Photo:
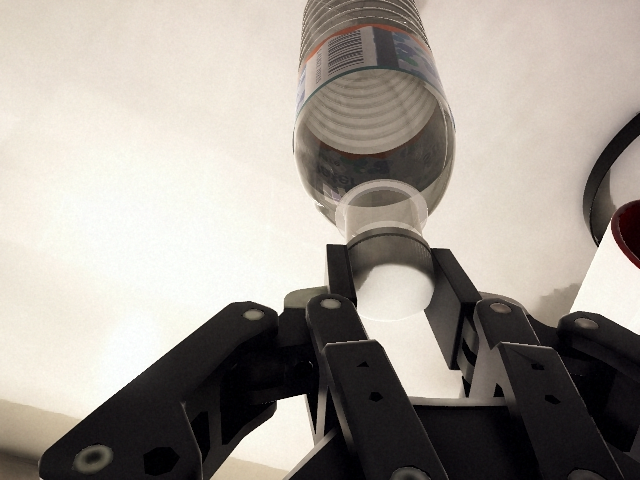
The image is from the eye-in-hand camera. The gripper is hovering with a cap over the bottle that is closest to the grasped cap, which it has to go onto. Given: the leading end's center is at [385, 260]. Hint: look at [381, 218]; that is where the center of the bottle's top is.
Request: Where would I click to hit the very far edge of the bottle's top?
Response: [384, 251]
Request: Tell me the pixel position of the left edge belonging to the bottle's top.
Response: [335, 224]
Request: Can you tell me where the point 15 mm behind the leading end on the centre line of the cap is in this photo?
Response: [389, 294]
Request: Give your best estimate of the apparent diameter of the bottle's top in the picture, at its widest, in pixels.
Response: 93 px
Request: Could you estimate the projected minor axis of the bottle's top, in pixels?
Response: 68 px
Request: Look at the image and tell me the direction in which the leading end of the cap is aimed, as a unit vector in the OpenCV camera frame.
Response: [0.02, -0.69, 0.72]
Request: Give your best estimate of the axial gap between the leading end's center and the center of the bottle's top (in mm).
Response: 15.0 mm
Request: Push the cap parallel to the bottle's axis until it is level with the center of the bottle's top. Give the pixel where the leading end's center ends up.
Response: [382, 229]
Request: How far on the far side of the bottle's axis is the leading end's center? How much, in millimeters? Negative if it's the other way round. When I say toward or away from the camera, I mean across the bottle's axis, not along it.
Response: 4.9
